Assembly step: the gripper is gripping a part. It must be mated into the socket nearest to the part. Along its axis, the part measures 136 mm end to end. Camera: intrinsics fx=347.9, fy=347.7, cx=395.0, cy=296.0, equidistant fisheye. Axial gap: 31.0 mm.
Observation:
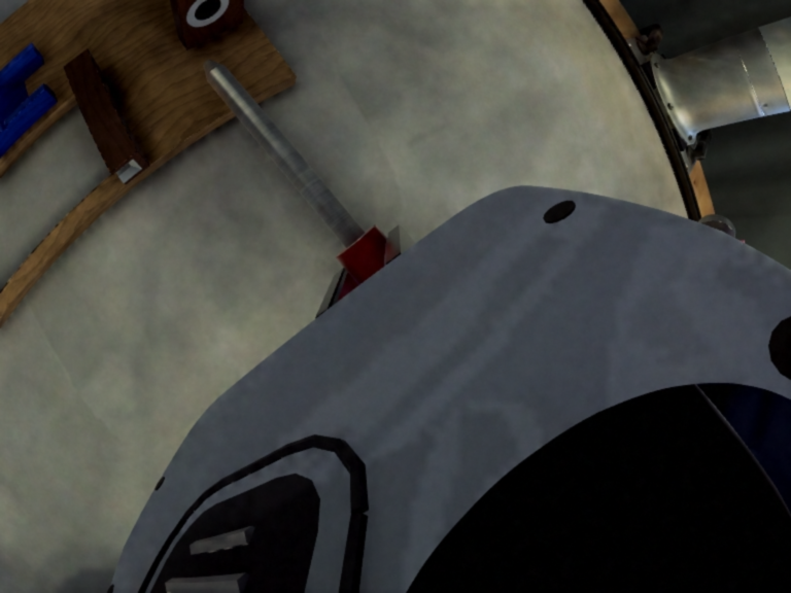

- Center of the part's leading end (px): (206, 62)

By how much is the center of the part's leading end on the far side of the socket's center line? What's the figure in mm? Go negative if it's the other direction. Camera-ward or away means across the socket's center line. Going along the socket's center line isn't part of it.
-6.3
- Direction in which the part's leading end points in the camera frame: [-0.62, -0.74, -0.26]
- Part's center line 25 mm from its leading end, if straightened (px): (235, 104)

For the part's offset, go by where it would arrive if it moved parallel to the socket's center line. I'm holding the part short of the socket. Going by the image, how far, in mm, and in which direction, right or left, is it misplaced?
13.0 mm, left

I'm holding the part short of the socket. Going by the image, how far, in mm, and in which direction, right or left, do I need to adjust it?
13.0 mm, right
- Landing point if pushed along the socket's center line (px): (178, 20)
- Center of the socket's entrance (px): (207, 9)
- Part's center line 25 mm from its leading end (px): (239, 100)
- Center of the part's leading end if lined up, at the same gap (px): (237, 50)

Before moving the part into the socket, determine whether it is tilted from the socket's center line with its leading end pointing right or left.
Left

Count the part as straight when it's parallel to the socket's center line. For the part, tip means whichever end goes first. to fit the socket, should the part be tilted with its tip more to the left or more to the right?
right
